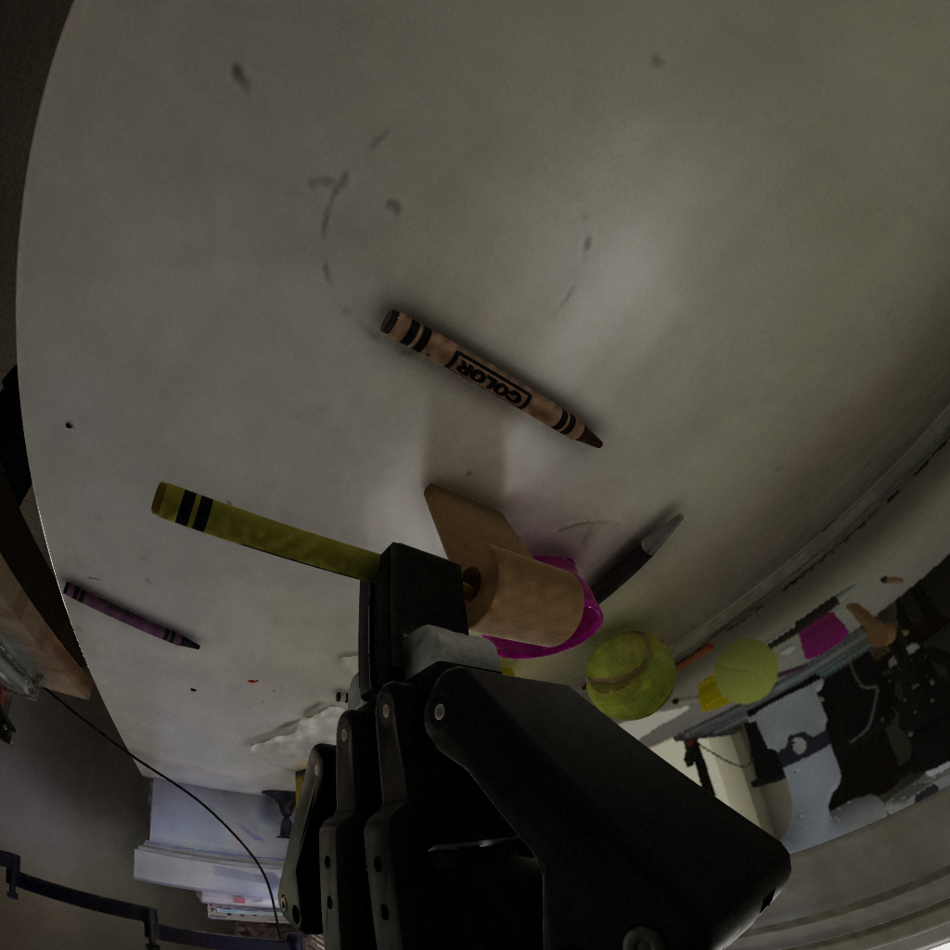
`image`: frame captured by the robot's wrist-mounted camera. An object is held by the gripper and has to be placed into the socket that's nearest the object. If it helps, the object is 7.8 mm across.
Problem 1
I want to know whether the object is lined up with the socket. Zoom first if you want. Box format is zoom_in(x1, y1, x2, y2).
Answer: zoom_in(410, 540, 520, 650)
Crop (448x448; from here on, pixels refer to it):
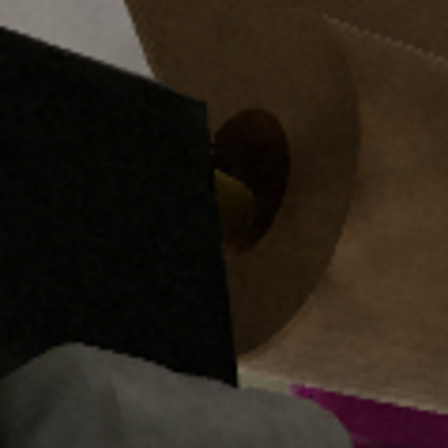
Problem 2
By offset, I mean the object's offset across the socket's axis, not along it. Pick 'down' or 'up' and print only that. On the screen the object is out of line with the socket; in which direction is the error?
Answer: down
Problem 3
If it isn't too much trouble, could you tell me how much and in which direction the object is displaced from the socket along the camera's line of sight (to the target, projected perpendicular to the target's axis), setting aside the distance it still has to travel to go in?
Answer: 3 mm toward the camera
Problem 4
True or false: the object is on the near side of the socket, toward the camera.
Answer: True
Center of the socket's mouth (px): (239,182)
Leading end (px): (240,216)
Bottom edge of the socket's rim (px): (218,257)
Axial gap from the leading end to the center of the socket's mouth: 1 mm
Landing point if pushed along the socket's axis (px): (251,219)
